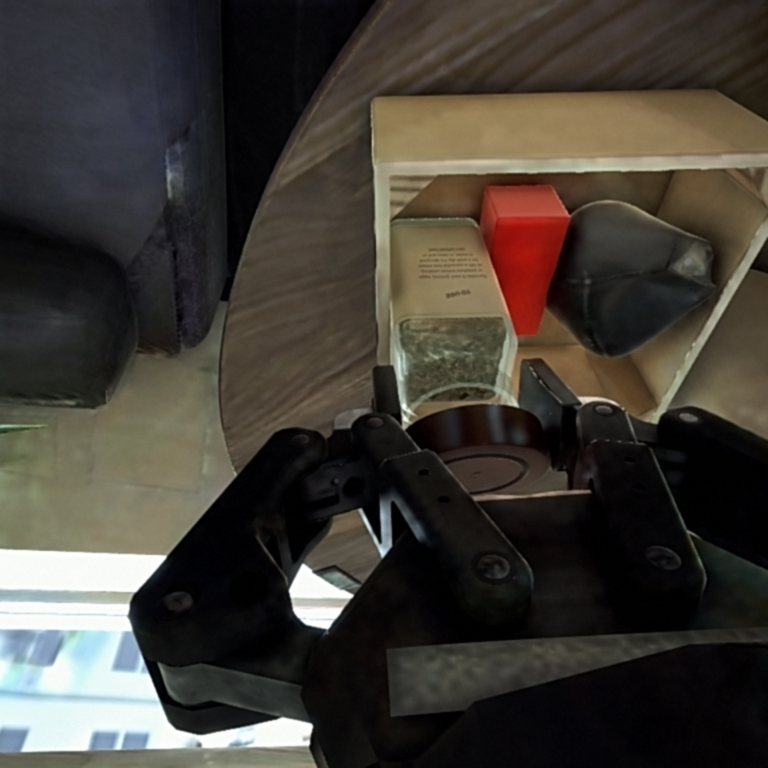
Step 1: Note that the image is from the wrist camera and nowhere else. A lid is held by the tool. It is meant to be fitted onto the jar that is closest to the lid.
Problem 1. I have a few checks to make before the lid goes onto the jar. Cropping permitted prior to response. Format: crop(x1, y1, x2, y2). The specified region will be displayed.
crop(330, 310, 580, 560)
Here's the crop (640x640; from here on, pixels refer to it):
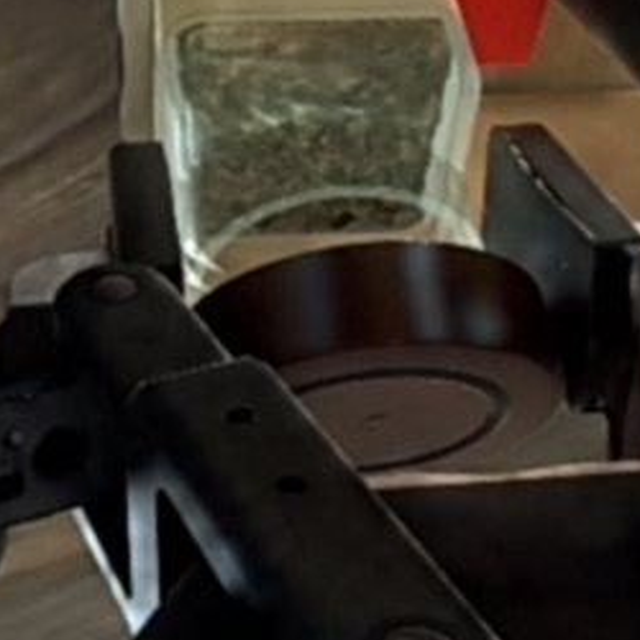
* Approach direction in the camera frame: [-0.04, -0.71, 0.70]
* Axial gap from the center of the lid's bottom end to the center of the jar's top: 8.8 mm

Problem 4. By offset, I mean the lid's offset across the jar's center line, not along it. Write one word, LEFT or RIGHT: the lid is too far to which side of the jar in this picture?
RIGHT

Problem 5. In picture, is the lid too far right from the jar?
Yes
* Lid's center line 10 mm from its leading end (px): (367, 407)
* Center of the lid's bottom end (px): (355, 330)

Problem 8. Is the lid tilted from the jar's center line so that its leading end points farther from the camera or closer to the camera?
Closer
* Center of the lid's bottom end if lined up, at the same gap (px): (345, 345)
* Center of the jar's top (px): (335, 291)
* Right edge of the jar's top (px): (488, 263)

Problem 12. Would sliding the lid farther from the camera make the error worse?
No

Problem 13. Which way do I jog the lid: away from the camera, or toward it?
away
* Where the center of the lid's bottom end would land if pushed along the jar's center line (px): (344, 275)

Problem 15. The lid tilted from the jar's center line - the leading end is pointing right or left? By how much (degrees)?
Right, 2°
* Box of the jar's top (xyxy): [187, 185, 485, 380]
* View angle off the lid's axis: 65°
